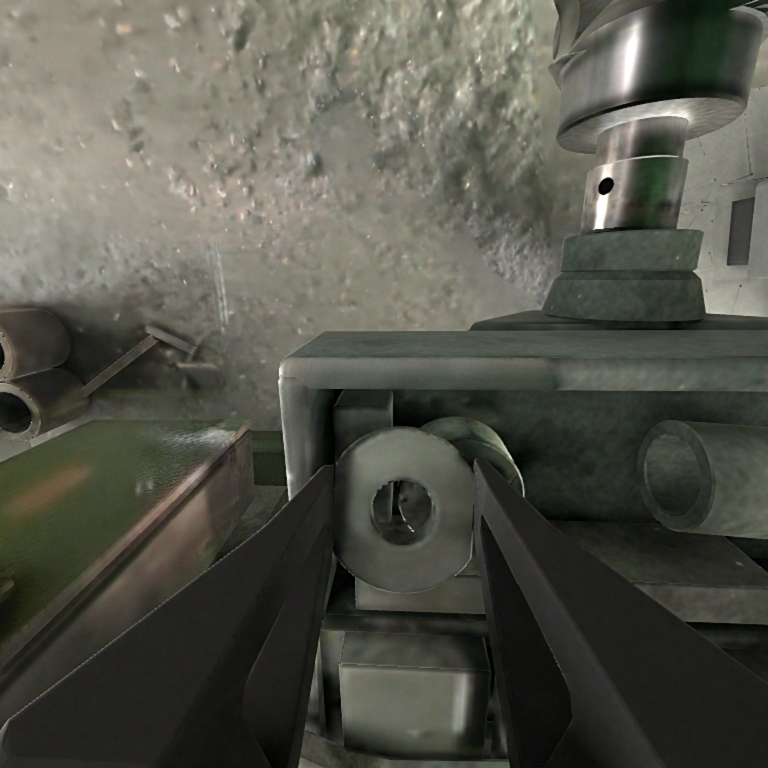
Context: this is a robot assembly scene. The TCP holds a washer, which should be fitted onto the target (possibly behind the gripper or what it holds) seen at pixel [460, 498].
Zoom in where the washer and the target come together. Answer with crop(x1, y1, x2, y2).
crop(240, 270, 610, 640)
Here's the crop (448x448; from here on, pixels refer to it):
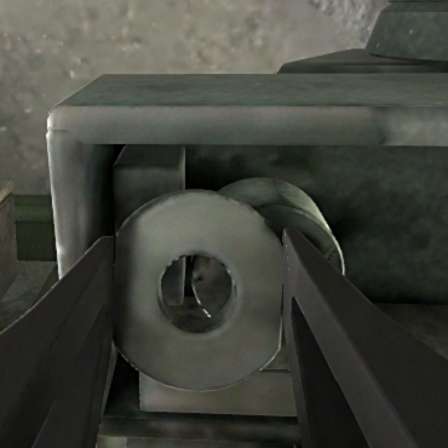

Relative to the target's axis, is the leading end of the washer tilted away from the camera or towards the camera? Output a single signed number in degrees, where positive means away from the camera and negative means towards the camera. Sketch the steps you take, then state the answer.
If it were straight, the washer would be seen about 33° from end-on
It's seen about 18° from end-on
Its back end leans 33 - 18 = 15° towards the camera, so its leading end points away from the camera
=> +15

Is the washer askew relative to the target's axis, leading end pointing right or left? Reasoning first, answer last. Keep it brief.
Leading end at x=196, y=283
10 mm back along its center line: x=195, y=297
If it were straight, that would be at x=195, y=308
The difference has a component of 1.5 px right
At about 4.45 px/mm, that's 1.5 / 4.45 = 0.3 mm
Its back end leans asin(0.3 / 10) = 2° that way, so its leading end points left
=> left

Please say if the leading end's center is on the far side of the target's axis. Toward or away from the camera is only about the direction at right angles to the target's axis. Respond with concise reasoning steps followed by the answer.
Leading end at x=196, y=283, target at x=267, y=276
Gap along the axis ≈ 9.2 mm
Pushed straight on, it lands at x=196, y=263
Its miss has a component of 18.8 px towards the camera
Scale that way ≈ 3.35 px/mm
Offset = 18.8 / 3.35 = 5.6 mm
=> no

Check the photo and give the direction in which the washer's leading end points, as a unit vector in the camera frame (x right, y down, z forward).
[0.06, -0.01, 1.00]

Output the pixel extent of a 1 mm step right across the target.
3.8

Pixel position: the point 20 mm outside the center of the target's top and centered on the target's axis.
x=279, y=326

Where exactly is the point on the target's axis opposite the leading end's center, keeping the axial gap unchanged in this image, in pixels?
x=272, y=297
